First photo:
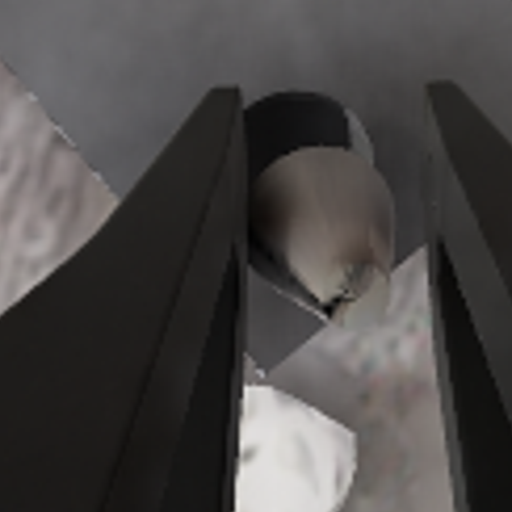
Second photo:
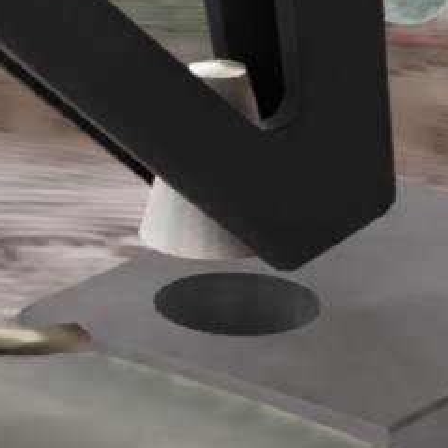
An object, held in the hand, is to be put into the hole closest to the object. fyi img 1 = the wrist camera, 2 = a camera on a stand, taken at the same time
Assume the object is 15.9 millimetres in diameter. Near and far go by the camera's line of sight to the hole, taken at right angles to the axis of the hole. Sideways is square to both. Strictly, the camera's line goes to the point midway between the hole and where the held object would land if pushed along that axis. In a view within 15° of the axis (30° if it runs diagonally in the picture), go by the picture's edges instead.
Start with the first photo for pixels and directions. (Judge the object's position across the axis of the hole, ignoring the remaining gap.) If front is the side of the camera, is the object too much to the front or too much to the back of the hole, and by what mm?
Too much to the back, 3 mm.
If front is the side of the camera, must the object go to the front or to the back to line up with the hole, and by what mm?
To the front, 3 mm.
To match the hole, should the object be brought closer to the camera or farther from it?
Closer
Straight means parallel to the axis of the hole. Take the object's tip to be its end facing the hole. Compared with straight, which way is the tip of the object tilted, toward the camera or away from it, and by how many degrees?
Toward the camera, 2°
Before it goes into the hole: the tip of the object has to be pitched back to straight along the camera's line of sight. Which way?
Away from the lens
